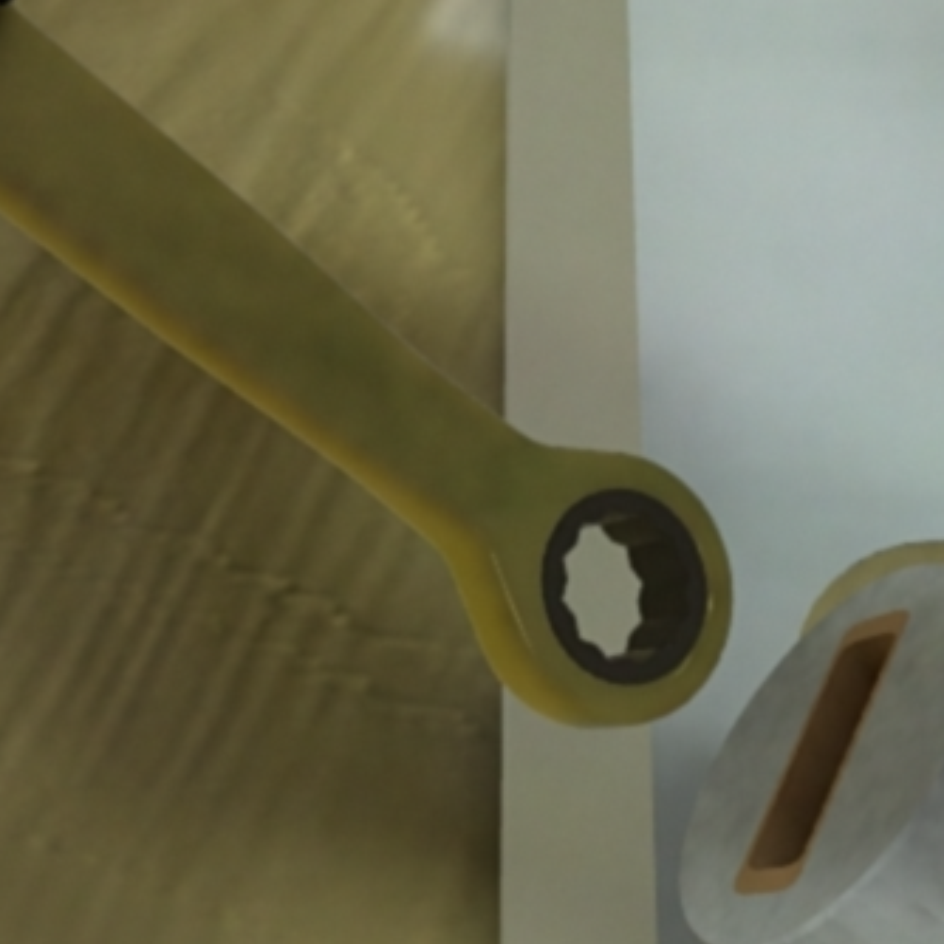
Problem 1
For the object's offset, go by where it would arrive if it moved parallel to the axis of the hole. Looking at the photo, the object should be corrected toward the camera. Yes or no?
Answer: Yes
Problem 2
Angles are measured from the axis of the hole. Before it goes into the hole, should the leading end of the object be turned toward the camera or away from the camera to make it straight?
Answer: toward
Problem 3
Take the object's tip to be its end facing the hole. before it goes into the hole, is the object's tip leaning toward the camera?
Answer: no
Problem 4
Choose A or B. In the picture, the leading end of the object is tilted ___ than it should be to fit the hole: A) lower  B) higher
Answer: A
